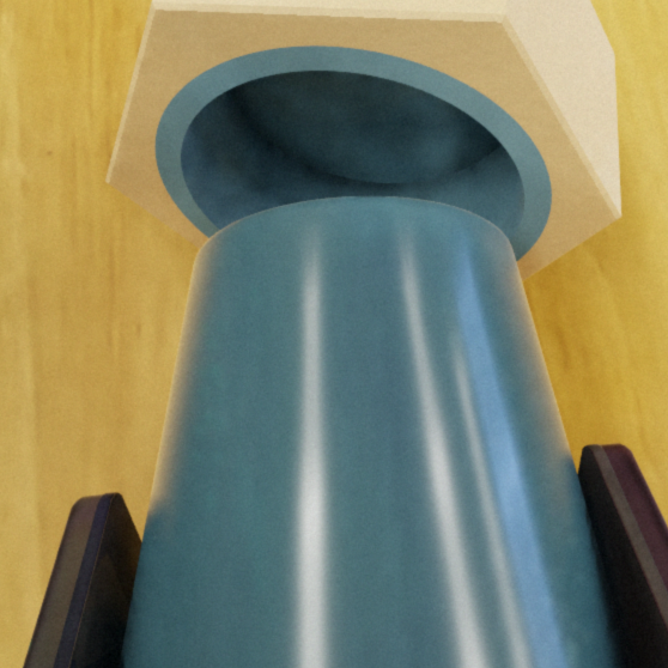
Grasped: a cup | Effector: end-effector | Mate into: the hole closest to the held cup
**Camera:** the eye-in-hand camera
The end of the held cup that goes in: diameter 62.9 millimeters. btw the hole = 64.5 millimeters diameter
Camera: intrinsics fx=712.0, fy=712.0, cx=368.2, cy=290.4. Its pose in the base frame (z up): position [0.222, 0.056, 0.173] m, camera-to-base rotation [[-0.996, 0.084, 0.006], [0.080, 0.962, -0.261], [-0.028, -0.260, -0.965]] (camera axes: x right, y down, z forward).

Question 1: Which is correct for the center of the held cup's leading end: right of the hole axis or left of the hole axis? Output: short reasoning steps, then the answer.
Leading end at (353, 261), hole at (350, 200)
Gap along the axis ≈ 14.5 mm
Pushed straight in, it lands at (365, 195)
Its miss has a component of 13.5 px right
Scale that way ≈ 5.31 px/mm
Offset = 13.5 / 5.31 = 2.5 mm
Answer: right

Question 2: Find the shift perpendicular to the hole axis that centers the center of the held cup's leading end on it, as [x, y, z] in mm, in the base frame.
[2.9, -0.1, -2.1]

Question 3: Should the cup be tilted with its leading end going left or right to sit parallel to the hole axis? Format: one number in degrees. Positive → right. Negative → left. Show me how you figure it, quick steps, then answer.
Leading end at (353, 261)
50 mm back along its center line: (368, 562)
If it were straight, that would be at (302, 556)
The difference has a component of 69.4 px right
At about 6.72 px/mm, that's 69.4 / 6.72 = 10.3 mm
Its rear end leans asin(10.3 / 50) = 12° that way, so its leading end points left
Answer: 12

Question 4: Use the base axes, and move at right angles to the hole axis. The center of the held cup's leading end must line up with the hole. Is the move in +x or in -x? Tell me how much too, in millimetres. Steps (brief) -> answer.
Move right ≈ -2.5 mm, along [-0.96, 0.24, -0.11]
Move away from the camera ≈ 2.5 mm, along [0.16, 0.22, -0.96]
x: -2.5 × -0.96 + 2.5 × 0.16 = 2.8 mm
Answer: 2.8 mm +x

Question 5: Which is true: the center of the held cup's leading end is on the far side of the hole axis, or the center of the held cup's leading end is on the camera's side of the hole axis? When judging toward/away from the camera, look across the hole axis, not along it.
camera's side

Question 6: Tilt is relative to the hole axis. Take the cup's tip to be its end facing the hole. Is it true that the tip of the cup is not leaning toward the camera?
No
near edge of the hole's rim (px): (371, 75)
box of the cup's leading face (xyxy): [195, 190, 509, 307]
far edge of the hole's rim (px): (337, 282)
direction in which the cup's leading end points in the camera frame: [-0.05, -0.95, 0.32]
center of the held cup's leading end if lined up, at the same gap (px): (338, 265)
